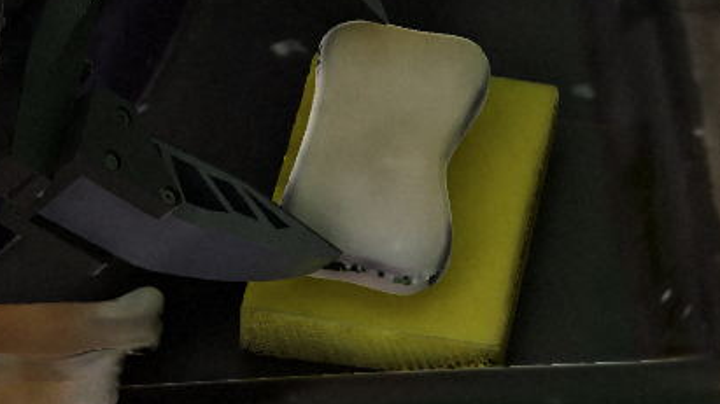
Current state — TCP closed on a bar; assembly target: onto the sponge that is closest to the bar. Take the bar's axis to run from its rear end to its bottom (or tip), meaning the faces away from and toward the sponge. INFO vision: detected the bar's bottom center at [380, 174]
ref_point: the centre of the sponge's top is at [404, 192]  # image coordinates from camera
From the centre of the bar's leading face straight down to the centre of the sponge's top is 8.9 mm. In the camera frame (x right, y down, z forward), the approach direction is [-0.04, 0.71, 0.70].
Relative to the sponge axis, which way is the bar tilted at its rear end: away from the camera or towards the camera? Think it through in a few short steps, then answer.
If it were straight, the bar would be seen about 47° from end-on
It's seen about 41° from end-on
Its rear end leans 47 - 41 = 6° towards the camera, so its bottom points away from the camera
So: Towards

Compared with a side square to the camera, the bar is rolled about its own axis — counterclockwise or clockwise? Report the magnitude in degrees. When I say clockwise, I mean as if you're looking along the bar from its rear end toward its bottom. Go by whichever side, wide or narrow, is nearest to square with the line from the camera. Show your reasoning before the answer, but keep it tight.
Across its bottom, its midline runs from [300, 159] to [460, 189]
Square to the camera, that would run from [299, 165] to [461, 183]
So it's rolled about 5° clockwise
So: Clockwise, 5 degrees

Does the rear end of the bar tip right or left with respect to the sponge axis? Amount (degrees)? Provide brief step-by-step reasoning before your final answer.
Bottom at [380, 174]
10 mm back along its center line: [382, 150]
If it were straight, that would be at [380, 147]
The difference has a component of 2.2 px right
At about 3.69 px/mm, that's 2.2 / 3.69 = 0.6 mm
Its rear end leans asin(0.6 / 10) = 3° that way, so its bottom points left
So: Right, 3 degrees
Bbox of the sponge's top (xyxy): [238, 46, 565, 345]
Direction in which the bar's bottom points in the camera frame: [-0.10, 0.63, 0.77]
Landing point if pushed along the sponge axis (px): [379, 198]
